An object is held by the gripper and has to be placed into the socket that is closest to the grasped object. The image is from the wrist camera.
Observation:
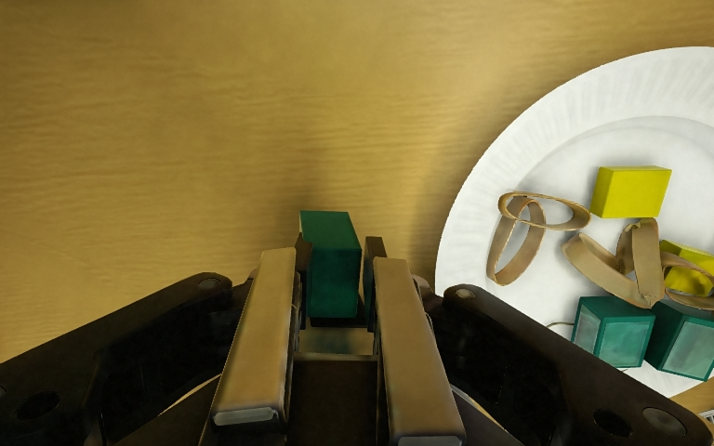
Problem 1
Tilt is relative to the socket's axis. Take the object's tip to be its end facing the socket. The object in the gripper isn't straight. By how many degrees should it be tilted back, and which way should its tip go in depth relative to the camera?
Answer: 10°, tip toward the camera
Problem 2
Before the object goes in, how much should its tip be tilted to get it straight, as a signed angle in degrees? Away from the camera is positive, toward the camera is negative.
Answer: -10°
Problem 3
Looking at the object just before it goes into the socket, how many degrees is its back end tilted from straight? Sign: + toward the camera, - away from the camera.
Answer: +10°
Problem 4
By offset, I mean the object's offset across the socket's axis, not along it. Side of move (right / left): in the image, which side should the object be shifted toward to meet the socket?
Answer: Right
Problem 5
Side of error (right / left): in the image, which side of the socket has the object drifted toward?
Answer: Left
